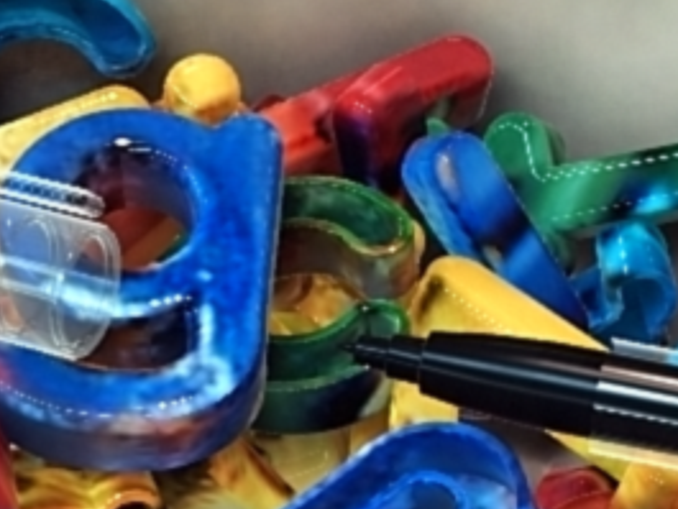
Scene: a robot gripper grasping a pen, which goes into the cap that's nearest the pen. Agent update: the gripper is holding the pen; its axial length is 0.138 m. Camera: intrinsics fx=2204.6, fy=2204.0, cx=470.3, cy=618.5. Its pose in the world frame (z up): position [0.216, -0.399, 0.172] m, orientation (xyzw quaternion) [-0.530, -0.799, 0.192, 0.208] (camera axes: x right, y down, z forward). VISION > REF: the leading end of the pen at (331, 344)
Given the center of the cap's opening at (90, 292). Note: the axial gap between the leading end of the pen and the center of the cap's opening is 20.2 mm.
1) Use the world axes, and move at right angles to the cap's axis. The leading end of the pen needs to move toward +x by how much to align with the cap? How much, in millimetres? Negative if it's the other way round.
-0.9

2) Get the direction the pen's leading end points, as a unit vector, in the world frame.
[0.12, -0.98, -0.13]

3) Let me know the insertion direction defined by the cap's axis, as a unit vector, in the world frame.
[0.00, -0.99, -0.17]

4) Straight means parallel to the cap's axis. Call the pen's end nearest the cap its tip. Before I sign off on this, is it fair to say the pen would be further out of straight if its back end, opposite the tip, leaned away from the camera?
Yes

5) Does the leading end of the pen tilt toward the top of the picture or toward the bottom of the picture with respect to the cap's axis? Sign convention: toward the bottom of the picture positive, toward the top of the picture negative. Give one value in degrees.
3.7

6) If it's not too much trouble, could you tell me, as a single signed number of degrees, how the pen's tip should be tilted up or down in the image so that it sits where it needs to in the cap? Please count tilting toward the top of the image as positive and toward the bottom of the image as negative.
+3.7°

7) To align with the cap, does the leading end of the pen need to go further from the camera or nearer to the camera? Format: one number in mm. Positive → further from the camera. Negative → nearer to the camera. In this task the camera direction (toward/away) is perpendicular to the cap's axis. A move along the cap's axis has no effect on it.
2.5

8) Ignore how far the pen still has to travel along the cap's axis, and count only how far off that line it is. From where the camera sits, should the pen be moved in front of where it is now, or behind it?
behind

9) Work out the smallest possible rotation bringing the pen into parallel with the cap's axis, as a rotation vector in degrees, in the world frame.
[2, 1, -7]

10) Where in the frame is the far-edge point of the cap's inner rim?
(112, 298)

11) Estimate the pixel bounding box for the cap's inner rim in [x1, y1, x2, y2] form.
[63, 238, 115, 346]

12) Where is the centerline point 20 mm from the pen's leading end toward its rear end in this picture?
(605, 396)

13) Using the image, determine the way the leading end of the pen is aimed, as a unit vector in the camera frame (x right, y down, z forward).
[-0.97, -0.20, 0.13]

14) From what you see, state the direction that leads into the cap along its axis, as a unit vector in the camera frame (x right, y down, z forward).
[-0.94, -0.27, 0.23]

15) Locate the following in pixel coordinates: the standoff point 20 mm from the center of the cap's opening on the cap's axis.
(336, 357)

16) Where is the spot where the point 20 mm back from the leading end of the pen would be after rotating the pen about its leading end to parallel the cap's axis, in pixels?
(597, 413)

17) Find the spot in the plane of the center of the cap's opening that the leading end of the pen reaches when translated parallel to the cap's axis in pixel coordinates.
(78, 278)
